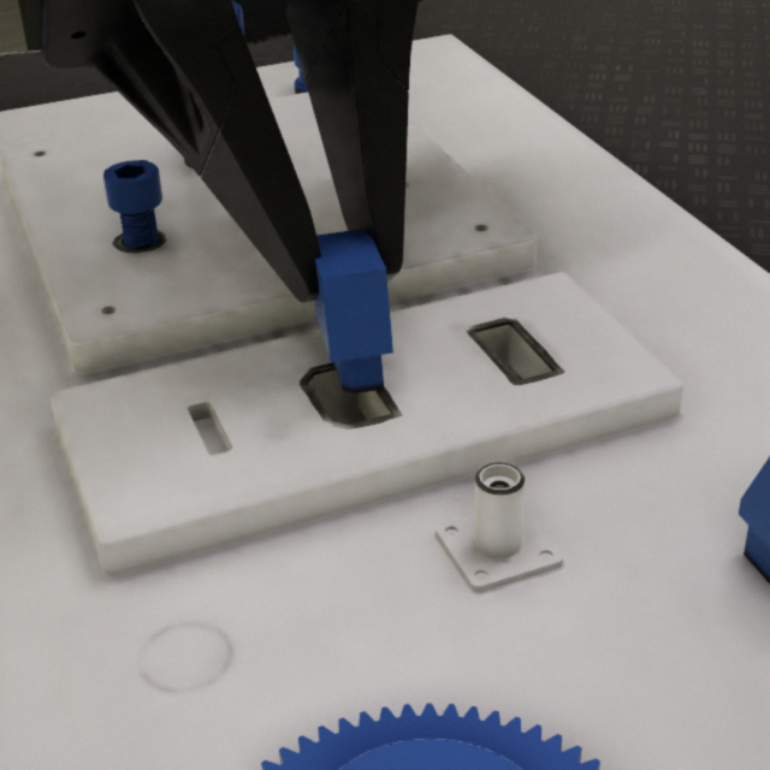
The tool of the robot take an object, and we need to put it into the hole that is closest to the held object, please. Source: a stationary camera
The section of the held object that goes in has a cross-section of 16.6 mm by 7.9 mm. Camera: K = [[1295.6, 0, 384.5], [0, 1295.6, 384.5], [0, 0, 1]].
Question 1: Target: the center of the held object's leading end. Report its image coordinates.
[357, 372]

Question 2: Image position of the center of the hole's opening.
[347, 393]

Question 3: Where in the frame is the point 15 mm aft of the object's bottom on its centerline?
[350, 304]

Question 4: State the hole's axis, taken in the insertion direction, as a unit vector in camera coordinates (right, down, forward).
[0.03, 0.82, 0.57]

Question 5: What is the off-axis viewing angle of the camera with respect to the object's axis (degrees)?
62

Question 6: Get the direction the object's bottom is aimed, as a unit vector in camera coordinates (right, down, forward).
[0.08, 0.88, 0.48]

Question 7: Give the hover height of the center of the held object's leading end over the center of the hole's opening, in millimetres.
2

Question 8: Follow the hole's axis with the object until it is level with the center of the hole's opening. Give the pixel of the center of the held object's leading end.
[357, 380]

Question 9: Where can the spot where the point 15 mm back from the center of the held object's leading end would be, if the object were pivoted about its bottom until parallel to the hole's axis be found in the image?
[354, 308]

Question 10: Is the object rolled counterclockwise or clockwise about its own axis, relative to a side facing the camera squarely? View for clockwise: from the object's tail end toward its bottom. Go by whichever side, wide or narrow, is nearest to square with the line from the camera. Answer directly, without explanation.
counterclockwise

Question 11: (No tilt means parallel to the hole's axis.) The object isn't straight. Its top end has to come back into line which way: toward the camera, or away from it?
toward

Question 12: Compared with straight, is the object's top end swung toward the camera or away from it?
The top end is swung away from the camera.

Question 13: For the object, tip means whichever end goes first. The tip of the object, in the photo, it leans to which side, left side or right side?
right

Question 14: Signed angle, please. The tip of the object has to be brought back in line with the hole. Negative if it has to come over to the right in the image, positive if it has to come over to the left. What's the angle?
3°

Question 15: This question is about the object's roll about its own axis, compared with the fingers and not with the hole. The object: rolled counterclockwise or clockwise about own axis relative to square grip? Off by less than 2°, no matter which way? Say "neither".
clockwise

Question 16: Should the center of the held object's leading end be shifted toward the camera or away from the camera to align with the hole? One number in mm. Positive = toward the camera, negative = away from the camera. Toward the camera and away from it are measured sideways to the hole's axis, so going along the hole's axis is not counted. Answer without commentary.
5

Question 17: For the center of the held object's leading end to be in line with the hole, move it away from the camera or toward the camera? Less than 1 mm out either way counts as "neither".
toward

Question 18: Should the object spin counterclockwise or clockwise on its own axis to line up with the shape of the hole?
counterclockwise
